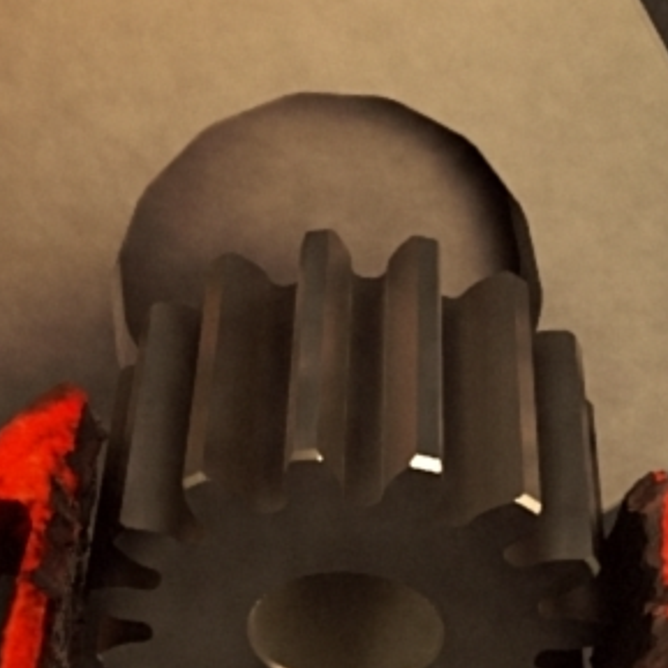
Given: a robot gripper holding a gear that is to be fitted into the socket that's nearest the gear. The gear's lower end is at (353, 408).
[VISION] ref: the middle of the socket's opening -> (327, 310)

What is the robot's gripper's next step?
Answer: Swing the gear's back end 10.1° right and 25.5° to the near side, pivoting on its leading end. Then slide it straight in.
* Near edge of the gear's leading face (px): (294, 229)
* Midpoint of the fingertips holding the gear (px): (351, 484)
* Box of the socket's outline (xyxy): [112, 93, 540, 510]
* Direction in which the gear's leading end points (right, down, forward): [0.05, -0.76, 0.65]
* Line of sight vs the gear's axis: 45.8°
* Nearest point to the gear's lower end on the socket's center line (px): (348, 414)
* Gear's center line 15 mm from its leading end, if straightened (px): (366, 467)
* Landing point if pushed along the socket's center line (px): (331, 304)
